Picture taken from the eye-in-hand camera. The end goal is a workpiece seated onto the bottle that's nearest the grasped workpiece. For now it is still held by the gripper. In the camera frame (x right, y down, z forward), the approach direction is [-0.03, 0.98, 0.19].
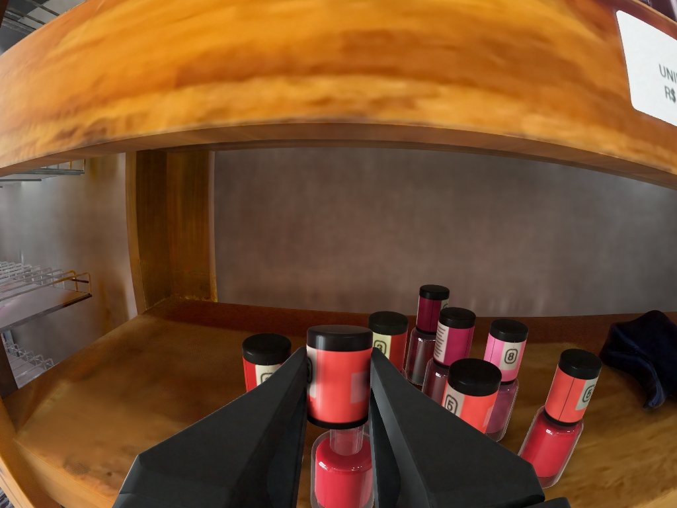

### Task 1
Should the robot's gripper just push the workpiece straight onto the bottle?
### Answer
No. Tilt the workpiece's top 15° to the near side, pivoting on its lower end. Move the workpiece 3.8 mm right and 8.0 mm to the far side. Then guide it straight on.
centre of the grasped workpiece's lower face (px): (337,416)
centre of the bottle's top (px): (347,424)
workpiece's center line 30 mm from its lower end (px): (340,334)
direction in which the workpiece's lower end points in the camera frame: [-0.03, 1.00, -0.07]
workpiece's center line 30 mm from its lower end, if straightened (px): (340,341)
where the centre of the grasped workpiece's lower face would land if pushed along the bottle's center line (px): (336,437)
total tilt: 15°
